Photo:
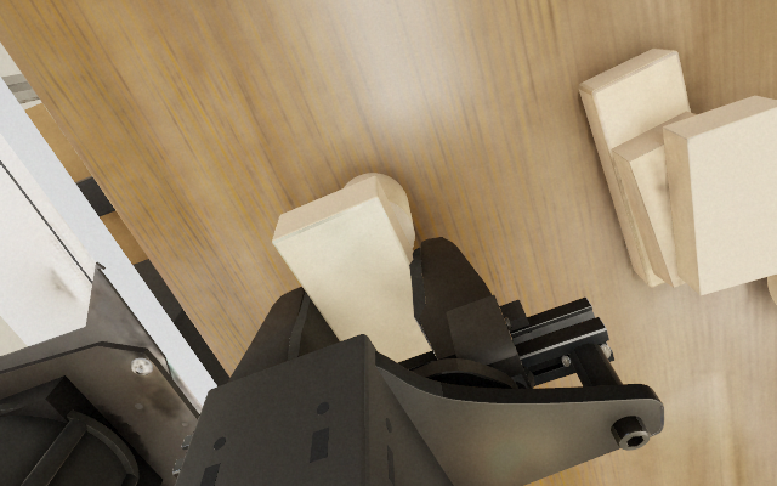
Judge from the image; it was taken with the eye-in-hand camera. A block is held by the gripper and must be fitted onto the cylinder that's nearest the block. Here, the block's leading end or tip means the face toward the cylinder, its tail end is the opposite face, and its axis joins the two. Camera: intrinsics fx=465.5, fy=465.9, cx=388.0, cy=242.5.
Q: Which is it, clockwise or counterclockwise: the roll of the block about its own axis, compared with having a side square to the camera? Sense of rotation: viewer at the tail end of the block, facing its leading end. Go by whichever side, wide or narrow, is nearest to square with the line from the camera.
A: counterclockwise

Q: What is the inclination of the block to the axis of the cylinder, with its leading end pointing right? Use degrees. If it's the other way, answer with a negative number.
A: -1

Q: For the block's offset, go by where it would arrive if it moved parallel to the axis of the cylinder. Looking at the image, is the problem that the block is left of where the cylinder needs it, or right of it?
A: It's left of it.

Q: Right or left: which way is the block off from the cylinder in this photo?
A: It's off to the left.

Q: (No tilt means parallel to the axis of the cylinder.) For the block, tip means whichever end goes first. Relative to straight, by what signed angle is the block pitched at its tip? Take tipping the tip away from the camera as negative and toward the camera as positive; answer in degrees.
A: +5°

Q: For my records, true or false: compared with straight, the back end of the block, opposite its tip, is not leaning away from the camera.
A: False

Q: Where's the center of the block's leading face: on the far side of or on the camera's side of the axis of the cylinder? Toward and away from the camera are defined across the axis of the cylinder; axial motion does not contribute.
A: far side

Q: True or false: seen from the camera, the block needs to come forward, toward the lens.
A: True

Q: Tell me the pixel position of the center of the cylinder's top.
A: (374, 237)

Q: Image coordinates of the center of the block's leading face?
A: (372, 275)

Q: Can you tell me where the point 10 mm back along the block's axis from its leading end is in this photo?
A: (372, 295)

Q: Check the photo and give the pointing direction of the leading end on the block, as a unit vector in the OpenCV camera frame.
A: [-0.05, -0.52, 0.85]

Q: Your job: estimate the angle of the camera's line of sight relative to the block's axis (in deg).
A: 36

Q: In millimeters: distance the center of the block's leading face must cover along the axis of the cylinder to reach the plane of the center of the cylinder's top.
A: 24 mm

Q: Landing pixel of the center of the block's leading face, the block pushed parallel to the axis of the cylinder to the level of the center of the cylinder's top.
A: (372, 242)

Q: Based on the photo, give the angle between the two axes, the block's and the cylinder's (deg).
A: 6
